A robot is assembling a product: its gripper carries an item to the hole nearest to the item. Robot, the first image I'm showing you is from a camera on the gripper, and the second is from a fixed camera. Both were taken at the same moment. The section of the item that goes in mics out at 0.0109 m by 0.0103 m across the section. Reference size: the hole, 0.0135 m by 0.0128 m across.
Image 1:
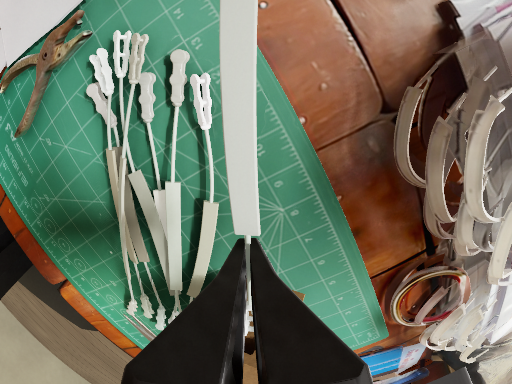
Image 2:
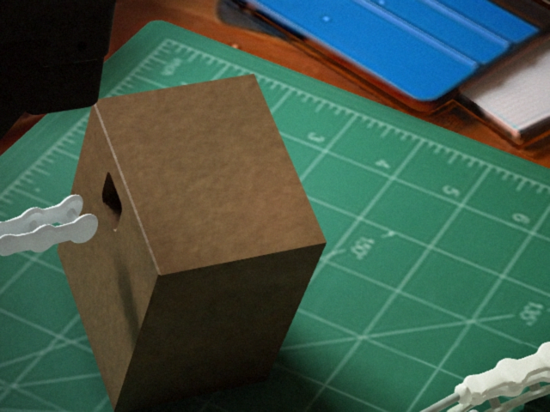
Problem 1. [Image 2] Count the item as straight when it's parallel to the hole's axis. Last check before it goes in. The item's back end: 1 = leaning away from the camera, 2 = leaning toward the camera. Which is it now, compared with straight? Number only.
2
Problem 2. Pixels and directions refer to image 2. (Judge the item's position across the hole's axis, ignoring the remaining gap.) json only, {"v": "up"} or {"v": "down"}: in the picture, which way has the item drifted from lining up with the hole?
{"v": "down"}
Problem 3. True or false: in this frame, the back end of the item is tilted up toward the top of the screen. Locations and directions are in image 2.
False
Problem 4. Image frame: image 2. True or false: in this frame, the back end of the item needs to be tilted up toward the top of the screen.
True
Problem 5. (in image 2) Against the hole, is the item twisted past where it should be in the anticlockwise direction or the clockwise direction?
anticlockwise
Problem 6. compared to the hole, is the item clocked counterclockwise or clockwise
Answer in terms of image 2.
counterclockwise
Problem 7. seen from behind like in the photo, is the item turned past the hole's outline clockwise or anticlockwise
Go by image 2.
anticlockwise
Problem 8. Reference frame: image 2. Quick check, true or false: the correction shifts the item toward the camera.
True
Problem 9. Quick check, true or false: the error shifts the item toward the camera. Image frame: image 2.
False
